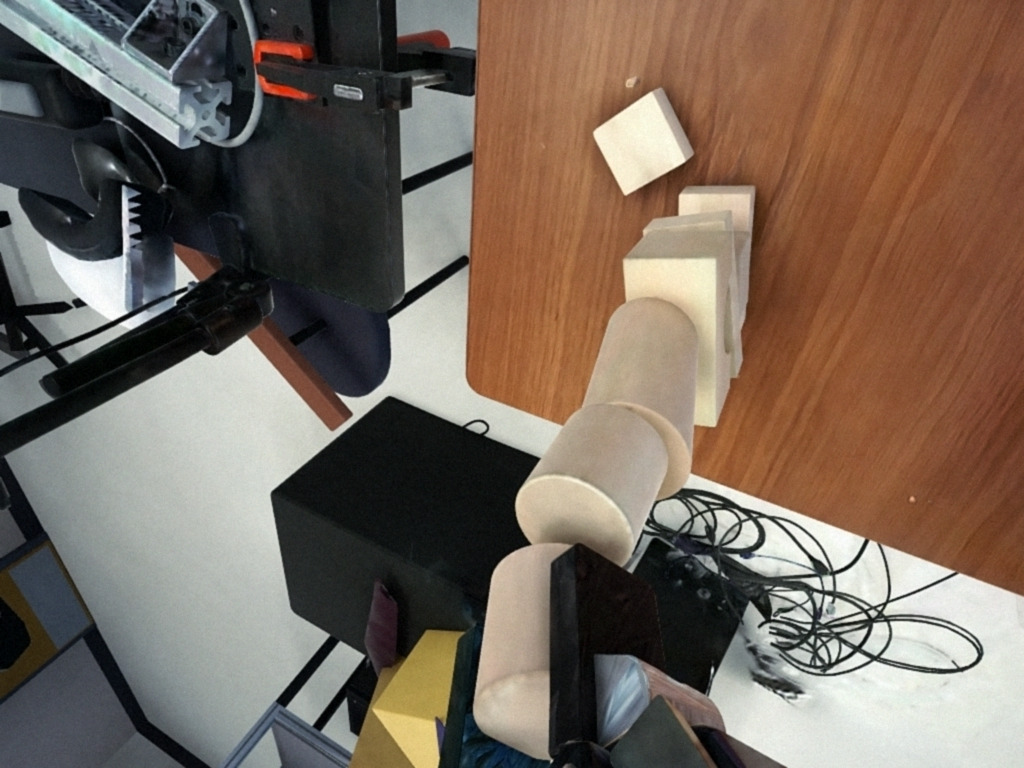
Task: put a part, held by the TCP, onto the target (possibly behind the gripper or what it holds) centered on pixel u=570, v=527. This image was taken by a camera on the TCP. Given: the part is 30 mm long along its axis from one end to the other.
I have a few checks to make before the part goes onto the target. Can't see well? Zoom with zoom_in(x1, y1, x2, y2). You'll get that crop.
zoom_in(440, 420, 720, 700)
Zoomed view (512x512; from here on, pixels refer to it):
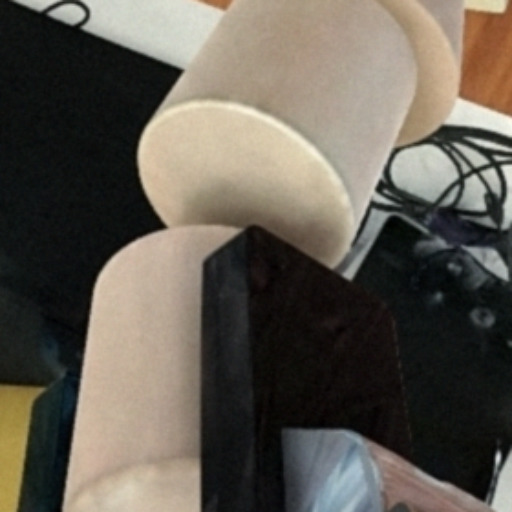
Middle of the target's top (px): (238, 197)
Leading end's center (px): (210, 305)
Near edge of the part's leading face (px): (247, 227)
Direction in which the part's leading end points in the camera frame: [0.09, -0.53, 0.84]
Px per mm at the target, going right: 8.4
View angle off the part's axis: 51°
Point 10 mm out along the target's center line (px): (205, 255)
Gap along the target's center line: 8.0 mm
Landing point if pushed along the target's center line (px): (235, 258)
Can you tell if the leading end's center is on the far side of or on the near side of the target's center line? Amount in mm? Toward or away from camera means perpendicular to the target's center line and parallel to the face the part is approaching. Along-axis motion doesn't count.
Far side, 10.7 mm
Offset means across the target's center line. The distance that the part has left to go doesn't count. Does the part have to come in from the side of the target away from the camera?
Yes
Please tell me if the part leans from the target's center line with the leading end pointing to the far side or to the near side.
Far side
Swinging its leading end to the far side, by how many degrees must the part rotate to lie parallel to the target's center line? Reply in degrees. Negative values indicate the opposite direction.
-8
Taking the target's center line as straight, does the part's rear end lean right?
Yes
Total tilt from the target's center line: 22°
